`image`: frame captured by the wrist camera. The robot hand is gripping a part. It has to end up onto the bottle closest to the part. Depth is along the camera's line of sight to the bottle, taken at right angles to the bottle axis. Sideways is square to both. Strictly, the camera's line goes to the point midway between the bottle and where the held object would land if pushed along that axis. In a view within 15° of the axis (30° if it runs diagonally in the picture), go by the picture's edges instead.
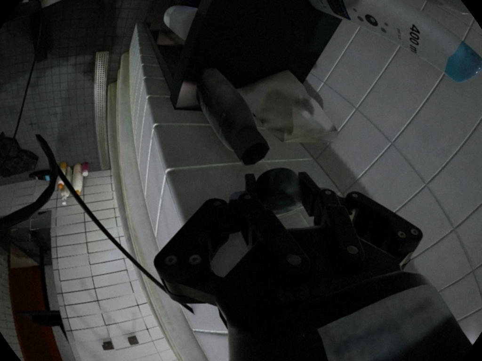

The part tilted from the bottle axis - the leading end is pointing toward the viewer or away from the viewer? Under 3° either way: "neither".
away
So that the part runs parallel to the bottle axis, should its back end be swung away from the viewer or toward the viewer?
away
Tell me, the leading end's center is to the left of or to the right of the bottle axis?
right
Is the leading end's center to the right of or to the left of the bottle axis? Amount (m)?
0.002 m right
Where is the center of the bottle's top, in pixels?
(255, 154)
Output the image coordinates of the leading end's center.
(276, 180)
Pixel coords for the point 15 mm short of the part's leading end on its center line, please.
(279, 195)
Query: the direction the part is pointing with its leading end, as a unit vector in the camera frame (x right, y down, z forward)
[-0.05, -0.81, 0.58]
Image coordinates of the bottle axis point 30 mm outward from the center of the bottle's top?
(272, 179)
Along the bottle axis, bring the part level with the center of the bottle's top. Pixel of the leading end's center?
(257, 153)
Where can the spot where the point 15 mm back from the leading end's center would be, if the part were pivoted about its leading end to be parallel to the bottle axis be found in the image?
(286, 194)
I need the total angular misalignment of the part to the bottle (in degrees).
24
